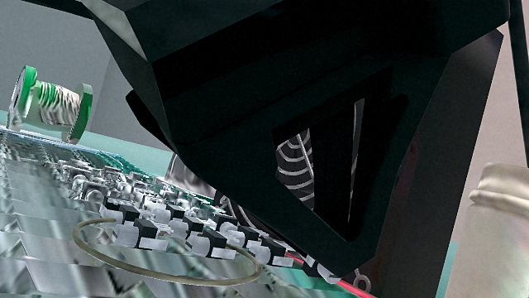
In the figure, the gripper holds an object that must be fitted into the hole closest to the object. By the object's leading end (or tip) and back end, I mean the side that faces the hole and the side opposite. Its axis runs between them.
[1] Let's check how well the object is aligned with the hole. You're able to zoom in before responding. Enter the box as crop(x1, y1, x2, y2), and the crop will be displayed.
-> crop(220, 98, 420, 298)
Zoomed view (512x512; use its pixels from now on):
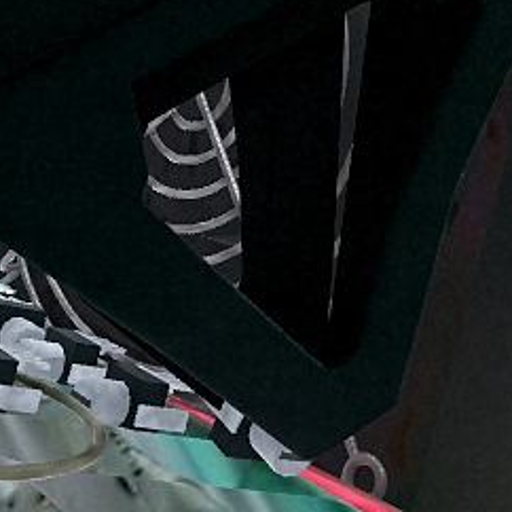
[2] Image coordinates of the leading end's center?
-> [245, 449]
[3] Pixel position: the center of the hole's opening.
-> [222, 464]
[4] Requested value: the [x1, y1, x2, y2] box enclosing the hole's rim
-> [111, 430, 336, 499]
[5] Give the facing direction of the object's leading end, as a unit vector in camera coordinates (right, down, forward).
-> [-0.37, 0.91, 0.20]
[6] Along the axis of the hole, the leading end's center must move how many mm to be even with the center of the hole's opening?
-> 2.2 mm
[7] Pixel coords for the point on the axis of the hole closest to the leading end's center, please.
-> [226, 447]
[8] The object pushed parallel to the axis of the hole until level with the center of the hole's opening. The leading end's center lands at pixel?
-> [241, 465]
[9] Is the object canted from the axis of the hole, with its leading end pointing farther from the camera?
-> yes
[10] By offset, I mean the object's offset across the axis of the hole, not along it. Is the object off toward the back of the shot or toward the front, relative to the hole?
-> Toward the back
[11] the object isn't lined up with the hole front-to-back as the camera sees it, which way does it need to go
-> forward, toward the camera
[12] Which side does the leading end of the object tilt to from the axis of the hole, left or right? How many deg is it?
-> 8.9 degrees left
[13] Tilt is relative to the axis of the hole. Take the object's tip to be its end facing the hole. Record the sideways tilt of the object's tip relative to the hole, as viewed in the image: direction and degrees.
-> Left, 8.9°
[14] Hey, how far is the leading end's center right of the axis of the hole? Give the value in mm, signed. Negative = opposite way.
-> 2.4
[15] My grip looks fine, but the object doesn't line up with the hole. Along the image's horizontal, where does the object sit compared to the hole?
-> To the right of it.
